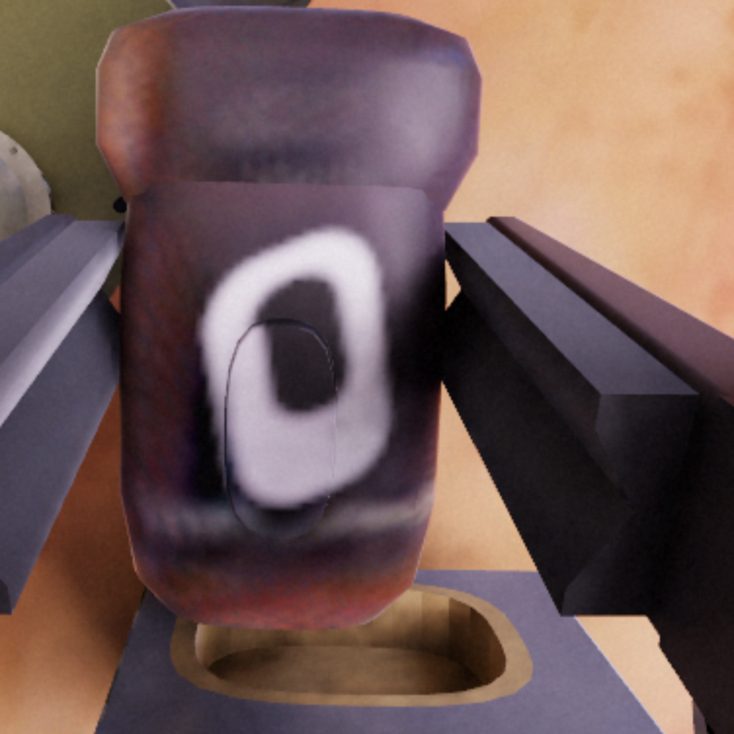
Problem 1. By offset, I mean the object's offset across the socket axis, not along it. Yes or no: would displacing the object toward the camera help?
Yes
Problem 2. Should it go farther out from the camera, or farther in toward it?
Farther in toward the camera, 6 mm.
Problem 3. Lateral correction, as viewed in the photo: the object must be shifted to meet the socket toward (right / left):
Right
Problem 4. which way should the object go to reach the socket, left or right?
right
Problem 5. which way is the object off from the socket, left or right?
left
